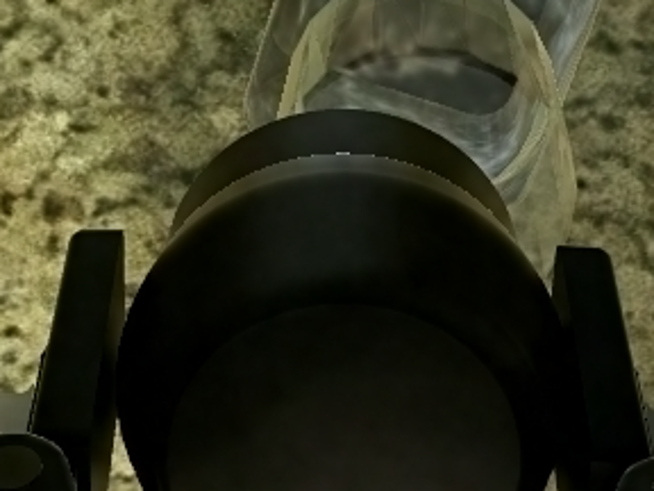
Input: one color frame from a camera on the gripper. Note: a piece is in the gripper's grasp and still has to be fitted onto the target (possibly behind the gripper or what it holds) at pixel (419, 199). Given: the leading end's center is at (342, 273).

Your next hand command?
Swing the piece's back end 3 deg to the left, pivoting on its leading end. Move the piece 0.0100 m to the right and 0.0054 m nearer to the camera. Then guide it straight on.
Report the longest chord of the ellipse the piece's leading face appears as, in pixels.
355
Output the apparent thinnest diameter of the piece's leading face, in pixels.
319
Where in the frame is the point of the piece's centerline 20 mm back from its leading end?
(342, 352)
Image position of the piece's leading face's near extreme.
(350, 107)
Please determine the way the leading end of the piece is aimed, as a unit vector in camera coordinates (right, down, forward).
[0.00, -0.27, 0.96]
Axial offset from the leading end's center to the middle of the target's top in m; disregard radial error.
0.0132 m
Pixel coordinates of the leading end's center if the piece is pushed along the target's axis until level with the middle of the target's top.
(346, 229)
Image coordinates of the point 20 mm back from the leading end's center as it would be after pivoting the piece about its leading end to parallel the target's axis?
(333, 351)
